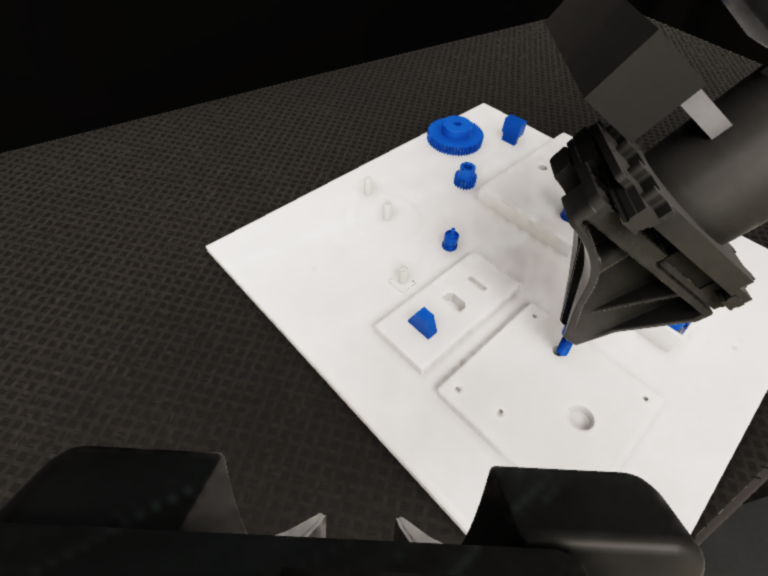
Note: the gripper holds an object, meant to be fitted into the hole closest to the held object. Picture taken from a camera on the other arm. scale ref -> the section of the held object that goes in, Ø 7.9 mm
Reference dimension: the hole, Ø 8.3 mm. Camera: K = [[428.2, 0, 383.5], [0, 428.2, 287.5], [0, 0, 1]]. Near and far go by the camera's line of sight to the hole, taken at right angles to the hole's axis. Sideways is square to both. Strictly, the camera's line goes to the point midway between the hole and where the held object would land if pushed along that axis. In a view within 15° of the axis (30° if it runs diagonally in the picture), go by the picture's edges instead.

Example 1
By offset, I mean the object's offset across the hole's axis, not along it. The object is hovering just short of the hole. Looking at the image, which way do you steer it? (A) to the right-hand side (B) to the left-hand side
B

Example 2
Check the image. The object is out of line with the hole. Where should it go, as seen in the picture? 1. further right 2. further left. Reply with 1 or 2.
2

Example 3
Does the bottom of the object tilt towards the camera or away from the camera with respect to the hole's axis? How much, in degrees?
Towards, 3°

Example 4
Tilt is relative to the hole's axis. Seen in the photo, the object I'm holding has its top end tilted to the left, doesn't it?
Yes

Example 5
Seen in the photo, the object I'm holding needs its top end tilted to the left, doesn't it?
No

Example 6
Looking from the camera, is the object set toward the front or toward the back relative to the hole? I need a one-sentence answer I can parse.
It is set toward the front.

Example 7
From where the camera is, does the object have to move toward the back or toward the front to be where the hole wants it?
back

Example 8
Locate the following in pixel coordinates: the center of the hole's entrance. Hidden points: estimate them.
(558, 350)

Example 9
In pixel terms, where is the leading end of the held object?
(562, 351)

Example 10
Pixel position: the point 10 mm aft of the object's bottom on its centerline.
(566, 343)

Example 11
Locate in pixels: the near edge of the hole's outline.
(555, 354)

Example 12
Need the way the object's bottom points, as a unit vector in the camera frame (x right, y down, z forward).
[0.00, 0.70, 0.71]

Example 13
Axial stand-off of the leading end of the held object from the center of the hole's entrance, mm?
5.3 mm

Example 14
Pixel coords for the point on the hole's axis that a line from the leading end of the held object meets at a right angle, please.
(560, 347)

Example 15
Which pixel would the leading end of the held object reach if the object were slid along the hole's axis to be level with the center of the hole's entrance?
(559, 355)

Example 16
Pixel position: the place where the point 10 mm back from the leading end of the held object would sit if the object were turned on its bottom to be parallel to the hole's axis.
(567, 344)
